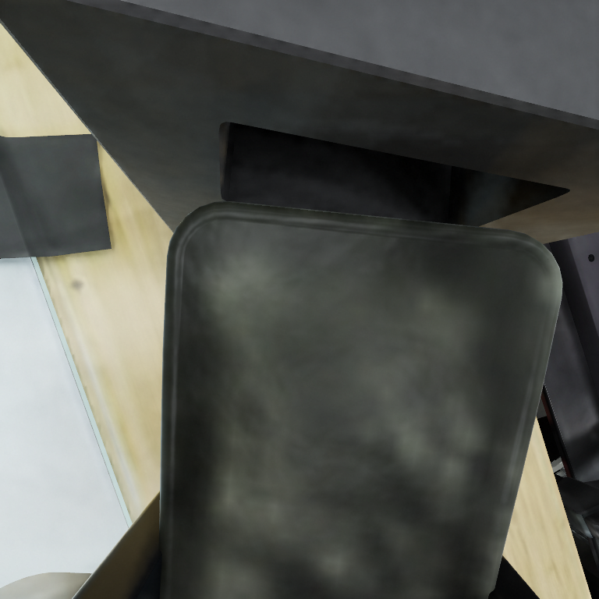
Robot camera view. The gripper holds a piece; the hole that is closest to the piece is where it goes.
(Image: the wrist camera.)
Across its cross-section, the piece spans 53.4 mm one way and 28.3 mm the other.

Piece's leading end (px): [355, 220]
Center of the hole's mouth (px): [371, 197]
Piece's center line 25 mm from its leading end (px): [337, 364]
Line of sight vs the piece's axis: 82 degrees
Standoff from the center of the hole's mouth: 6 mm
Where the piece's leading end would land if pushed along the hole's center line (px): [358, 183]
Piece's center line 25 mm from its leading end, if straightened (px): [342, 370]

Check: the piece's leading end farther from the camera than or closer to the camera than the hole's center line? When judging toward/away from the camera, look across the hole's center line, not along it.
Closer

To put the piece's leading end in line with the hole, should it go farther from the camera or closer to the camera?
Farther

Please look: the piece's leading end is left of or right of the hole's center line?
Left

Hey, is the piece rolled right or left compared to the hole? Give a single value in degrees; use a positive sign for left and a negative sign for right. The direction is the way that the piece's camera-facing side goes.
+12

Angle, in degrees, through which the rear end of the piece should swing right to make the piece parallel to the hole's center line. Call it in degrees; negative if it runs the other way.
+2

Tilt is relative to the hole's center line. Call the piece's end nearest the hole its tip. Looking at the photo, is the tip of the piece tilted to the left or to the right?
To the right.

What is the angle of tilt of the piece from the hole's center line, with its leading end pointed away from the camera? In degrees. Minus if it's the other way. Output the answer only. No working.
-9

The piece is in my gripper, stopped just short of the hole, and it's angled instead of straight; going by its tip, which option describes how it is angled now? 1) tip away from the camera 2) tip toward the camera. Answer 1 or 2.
2
